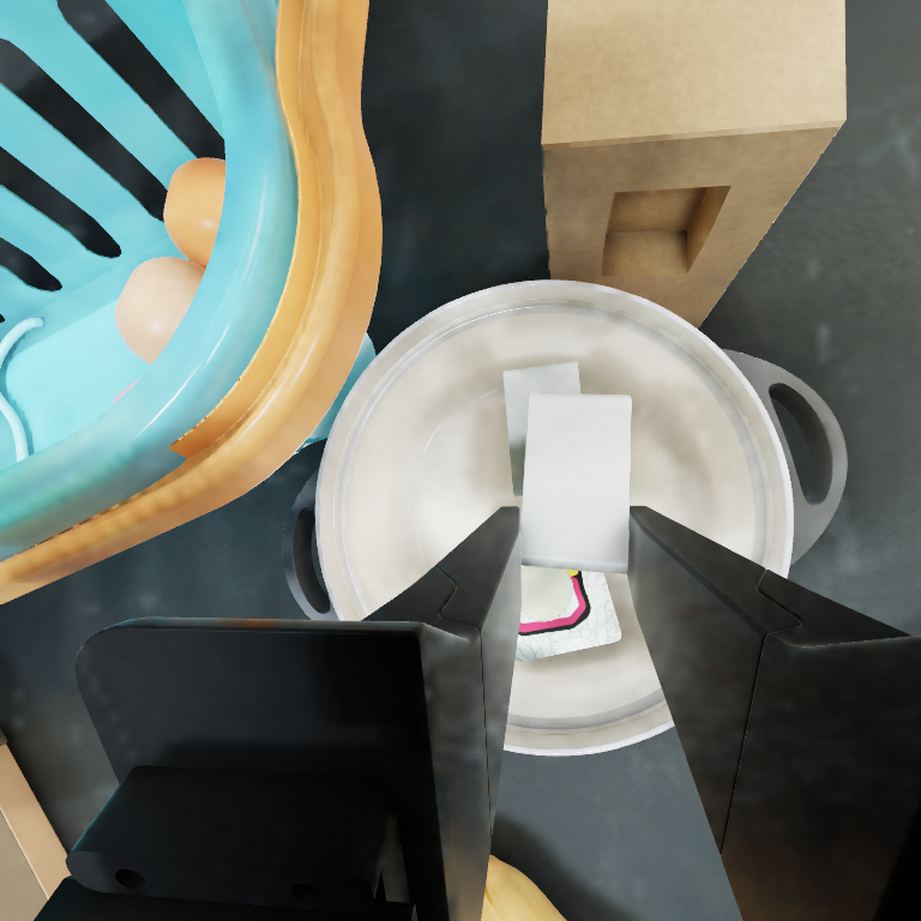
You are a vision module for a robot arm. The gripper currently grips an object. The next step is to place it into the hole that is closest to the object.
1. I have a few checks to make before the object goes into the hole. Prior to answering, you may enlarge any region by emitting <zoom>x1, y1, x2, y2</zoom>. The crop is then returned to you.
<zoom>310, 70, 860, 620</zoom>
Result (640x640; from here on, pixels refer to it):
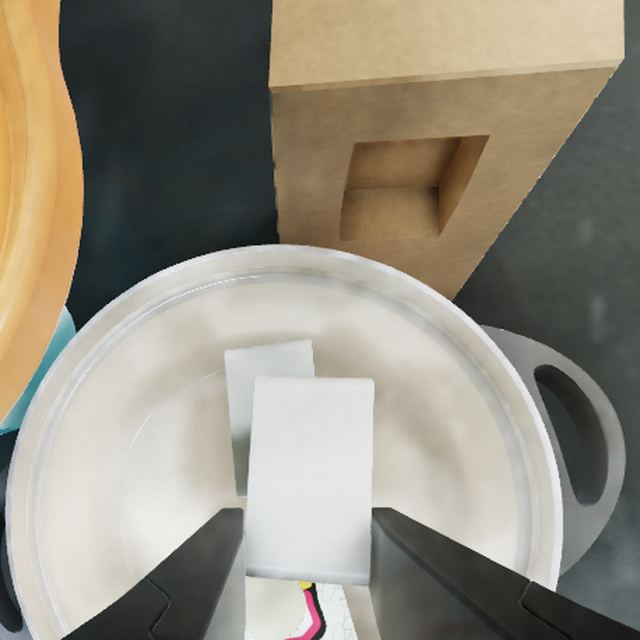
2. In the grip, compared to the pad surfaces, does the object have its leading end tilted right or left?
Right
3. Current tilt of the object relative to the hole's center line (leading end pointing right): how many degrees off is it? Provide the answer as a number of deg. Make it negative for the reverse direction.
0
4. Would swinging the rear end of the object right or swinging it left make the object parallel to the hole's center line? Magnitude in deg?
0°
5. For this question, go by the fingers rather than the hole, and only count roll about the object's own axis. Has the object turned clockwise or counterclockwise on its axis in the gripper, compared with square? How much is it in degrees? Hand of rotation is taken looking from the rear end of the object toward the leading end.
Counterclockwise, 3°
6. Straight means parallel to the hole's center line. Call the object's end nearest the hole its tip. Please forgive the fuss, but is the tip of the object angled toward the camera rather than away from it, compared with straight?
No
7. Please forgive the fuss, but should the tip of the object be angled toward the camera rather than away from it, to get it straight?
Yes
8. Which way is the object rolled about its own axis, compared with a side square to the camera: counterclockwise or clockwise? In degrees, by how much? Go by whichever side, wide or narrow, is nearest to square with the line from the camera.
Clockwise, 2°
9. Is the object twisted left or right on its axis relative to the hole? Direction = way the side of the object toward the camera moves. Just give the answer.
Right
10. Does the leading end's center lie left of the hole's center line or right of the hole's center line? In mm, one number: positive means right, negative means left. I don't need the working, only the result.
-17
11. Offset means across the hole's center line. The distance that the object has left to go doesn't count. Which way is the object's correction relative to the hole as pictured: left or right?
Right
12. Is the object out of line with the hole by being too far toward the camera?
No
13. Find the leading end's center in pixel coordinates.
(308, 402)
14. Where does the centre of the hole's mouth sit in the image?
(401, 196)
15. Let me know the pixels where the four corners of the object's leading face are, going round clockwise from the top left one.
(254, 372), (374, 375), (349, 426), (259, 422)
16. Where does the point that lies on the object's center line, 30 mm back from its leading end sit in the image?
(301, 547)
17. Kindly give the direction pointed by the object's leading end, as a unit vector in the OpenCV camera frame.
[0.08, -0.98, 0.19]
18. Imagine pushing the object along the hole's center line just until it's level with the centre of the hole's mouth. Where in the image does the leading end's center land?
(315, 212)
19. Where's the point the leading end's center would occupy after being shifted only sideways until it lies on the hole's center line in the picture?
(396, 399)
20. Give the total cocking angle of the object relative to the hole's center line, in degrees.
6°
